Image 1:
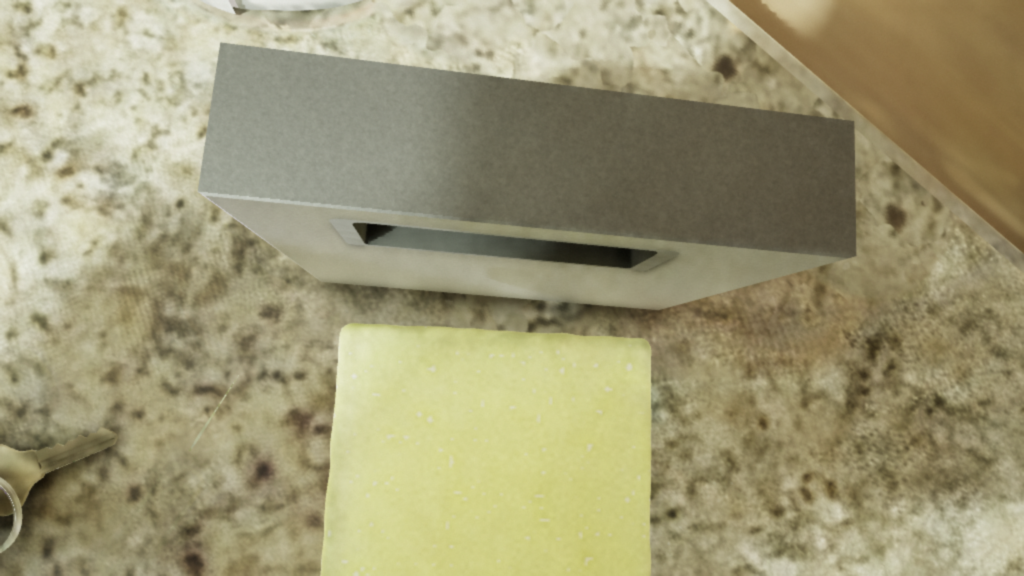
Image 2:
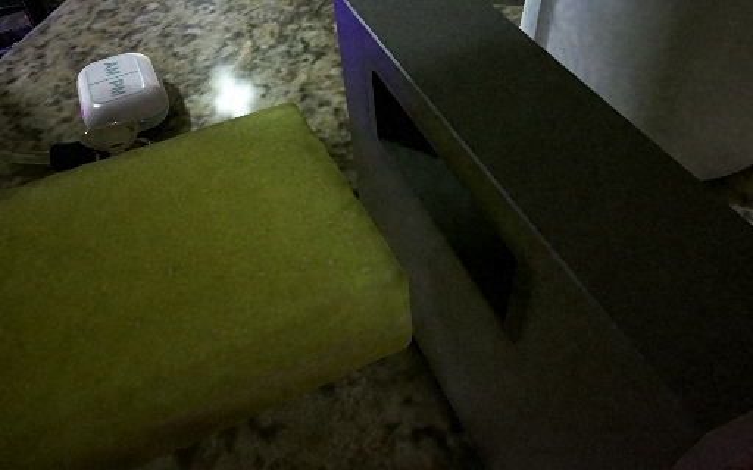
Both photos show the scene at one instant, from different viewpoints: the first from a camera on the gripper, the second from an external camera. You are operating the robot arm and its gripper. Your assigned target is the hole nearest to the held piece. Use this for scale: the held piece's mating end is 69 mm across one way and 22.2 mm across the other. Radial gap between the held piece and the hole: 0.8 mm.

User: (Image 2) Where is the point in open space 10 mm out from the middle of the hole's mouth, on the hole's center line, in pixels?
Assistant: [393, 197]
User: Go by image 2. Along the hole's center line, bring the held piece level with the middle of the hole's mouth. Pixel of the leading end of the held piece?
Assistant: [429, 176]
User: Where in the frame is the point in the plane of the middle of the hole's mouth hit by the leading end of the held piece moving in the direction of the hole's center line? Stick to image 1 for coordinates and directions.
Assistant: [502, 245]
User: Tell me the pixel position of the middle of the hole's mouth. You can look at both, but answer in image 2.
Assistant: [431, 183]
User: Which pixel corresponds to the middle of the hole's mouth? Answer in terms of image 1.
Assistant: [505, 247]
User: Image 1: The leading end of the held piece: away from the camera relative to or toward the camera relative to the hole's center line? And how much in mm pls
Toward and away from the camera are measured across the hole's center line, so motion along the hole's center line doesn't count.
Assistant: toward, 1.8 mm
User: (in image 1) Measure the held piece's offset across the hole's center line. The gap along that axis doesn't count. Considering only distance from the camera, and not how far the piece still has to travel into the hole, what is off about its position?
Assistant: It is too close to the camera
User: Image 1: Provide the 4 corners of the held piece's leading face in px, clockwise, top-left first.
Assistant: [339, 321], [651, 333], [628, 340], [362, 329]
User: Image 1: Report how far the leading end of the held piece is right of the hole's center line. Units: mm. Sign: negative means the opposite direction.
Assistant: -0.7
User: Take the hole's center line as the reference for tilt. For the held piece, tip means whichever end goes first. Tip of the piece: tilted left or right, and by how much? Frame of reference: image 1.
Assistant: Left by 2°
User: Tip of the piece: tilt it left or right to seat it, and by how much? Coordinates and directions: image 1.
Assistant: Right by 2°
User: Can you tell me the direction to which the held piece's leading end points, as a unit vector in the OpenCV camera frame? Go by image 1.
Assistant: [0.04, -0.99, 0.15]
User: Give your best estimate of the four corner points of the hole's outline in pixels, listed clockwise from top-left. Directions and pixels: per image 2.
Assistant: [371, 66], [517, 258], [504, 324], [377, 136]
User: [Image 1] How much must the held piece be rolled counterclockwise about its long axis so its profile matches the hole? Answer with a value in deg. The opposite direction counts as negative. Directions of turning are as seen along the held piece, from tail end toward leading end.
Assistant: -5
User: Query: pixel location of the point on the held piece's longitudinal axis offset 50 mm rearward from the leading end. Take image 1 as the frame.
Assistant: [487, 555]
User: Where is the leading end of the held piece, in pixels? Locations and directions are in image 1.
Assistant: [496, 331]
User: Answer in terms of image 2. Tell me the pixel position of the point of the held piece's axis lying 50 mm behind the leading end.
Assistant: [130, 285]
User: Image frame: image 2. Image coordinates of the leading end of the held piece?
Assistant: [349, 204]
